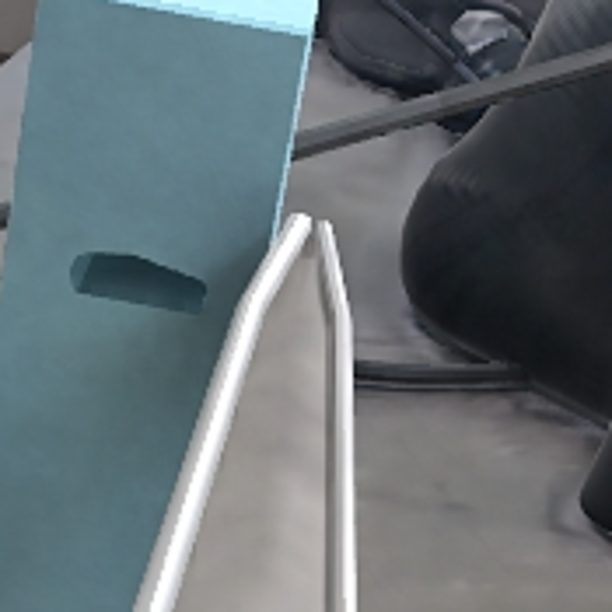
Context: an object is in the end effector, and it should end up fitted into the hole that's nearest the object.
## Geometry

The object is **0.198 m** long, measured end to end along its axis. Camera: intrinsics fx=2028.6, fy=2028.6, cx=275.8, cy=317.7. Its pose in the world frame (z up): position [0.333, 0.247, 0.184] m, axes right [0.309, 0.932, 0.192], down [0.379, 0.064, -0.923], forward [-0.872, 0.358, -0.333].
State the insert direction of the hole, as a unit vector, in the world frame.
[-0.93, 0.37, 0.00]
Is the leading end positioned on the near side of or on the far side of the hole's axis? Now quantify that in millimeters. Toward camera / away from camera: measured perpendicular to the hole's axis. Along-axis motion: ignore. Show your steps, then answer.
Leading end at (308, 225), hole at (139, 279)
Gap along the axis ≈ 0.9 mm
Pushed straight in, it lands at (309, 221)
Its miss has a component of 101.0 px to the near side
Scale that way ≈ 15.89 px/mm
Offset = 101.0 / 15.89 = 6.4 mm
Final answer: 6.4 mm to the near side
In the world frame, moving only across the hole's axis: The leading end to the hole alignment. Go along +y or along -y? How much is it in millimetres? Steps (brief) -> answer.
Move right ≈ -8.9 mm, along [0.37, 0.93, -0.07]
Move to the far side ≈ 6.4 mm, along [-0.03, -0.06, -1.00]
y: -8.9 × 0.93 + 6.4 × -0.06 = -8.7 mm
Final answer: 8.7 mm -y
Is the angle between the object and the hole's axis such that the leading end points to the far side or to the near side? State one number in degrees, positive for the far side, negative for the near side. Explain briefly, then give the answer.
If it were straight, the object would be seen about 17° from end-on
It's seen about 25° from end-on
Its rear end leans 25 - 17 = 8° to the far side, so its leading end points to the near side
Final answer: -8
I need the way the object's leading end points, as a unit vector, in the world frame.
[-0.92, 0.36, 0.15]
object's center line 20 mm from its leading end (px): (282, 394)
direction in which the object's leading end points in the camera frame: [0.08, -0.47, 0.88]
